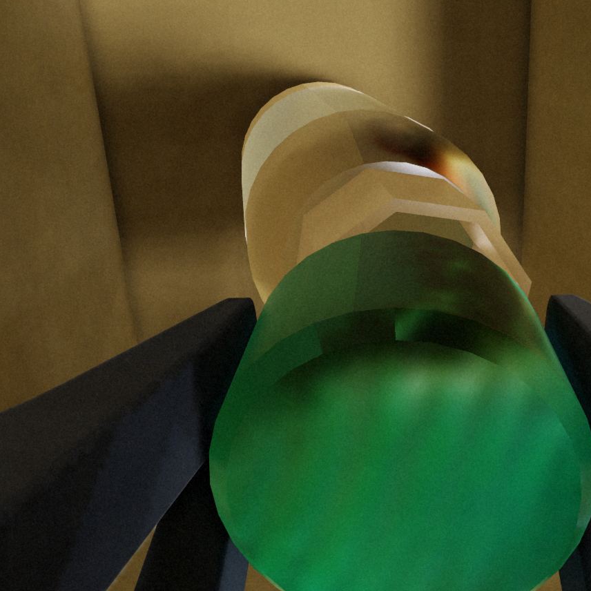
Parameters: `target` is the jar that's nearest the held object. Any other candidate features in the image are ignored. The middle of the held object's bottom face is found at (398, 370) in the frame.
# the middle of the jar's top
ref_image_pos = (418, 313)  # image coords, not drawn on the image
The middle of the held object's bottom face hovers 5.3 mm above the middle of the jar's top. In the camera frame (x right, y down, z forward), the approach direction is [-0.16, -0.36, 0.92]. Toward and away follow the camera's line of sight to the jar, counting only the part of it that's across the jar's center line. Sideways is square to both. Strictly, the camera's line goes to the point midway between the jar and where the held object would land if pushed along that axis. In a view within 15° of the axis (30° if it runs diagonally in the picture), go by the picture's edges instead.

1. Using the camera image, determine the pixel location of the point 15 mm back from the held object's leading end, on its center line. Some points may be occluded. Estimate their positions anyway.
(397, 444)
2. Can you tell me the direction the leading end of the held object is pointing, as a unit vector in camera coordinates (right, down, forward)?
[0.04, -0.38, 0.93]
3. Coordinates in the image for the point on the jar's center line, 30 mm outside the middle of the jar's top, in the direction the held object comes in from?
(500, 454)
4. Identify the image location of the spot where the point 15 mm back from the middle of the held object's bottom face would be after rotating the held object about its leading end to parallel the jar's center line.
(429, 442)
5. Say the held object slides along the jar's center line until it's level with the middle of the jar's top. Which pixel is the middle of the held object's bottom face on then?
(390, 350)
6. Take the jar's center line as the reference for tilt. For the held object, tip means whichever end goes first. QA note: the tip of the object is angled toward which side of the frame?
Right
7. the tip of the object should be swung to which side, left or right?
left
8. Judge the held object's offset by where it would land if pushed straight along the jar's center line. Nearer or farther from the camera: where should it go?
nearer
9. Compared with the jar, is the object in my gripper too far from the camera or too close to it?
It's too far from the camera.
